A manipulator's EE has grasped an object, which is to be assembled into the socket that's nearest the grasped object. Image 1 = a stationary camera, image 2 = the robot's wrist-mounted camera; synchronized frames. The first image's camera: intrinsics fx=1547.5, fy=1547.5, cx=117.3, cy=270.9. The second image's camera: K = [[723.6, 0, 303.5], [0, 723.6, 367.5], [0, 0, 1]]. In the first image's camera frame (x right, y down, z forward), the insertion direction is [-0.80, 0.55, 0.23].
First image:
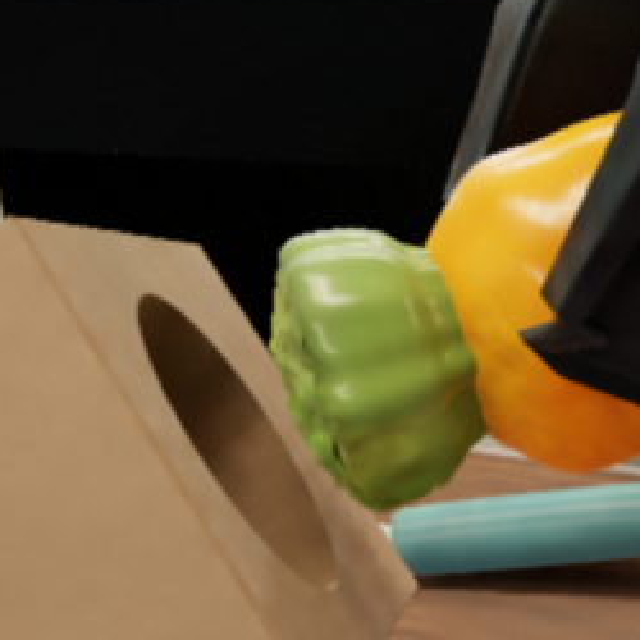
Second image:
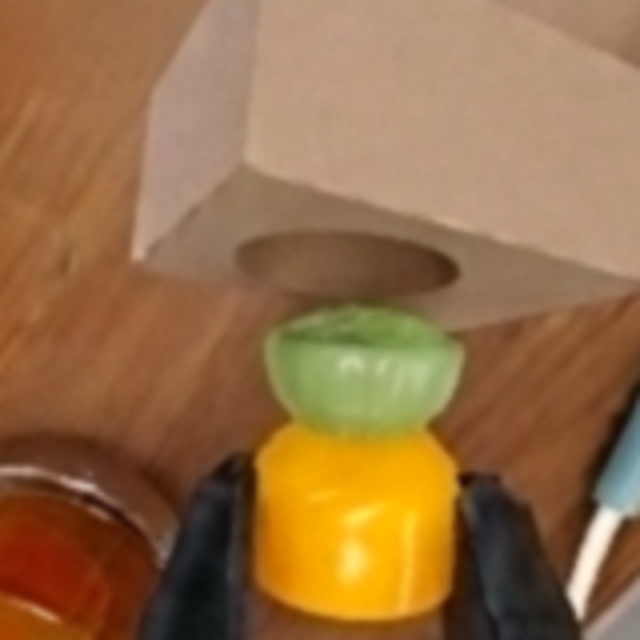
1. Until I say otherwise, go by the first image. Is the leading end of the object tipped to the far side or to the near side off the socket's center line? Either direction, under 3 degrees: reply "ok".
Near side
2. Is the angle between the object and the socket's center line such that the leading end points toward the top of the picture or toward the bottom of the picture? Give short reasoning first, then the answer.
Leading end at [280, 387]
20 mm back along its center line: [455, 339]
If it were straight, that would be at [431, 289]
The difference has a component of 55.5 px toward the bottom of the picture
At about 9.15 px/mm, that's 55.5 / 9.15 = 6.1 mm
Its back end leans asin(6.1 / 20) = 18° that way, so its leading end points toward the top of the picture
=> Up
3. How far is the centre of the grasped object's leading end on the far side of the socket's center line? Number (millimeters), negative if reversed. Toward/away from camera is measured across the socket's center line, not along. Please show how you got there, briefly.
The first image: leading end at [280, 387], socket at [240, 438]
The second image: leading end at [369, 307], socket at [344, 269]
Let g be the gap along the axis, d the offset away from the first image's camera, and s the offset downward in the first image
s ≈ -2.3 mm
In the first image it looks 7.0 mm out along the axis: 0.97 g + 0.23 d = 7.0
In the second image it looks 4.7 mm across the axis (right is positive): 0.9 d - 0.43 s = 4.7
Solving: g = 6.2 mm, d = 4.1 mm
=> 4.1
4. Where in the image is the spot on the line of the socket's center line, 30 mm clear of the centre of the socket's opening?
[471, 289]
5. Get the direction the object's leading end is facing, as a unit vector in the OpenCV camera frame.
[-0.96, 0.27, 0.11]
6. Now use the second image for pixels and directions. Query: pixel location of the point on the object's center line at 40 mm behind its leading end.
[351, 531]
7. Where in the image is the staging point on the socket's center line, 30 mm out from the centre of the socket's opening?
[330, 447]
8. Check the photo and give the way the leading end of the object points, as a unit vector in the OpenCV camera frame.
[0.07, -0.98, -0.20]
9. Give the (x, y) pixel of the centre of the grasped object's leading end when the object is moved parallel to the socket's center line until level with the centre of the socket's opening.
[372, 270]
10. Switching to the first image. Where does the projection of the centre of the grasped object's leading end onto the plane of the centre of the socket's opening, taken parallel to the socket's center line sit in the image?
[235, 416]
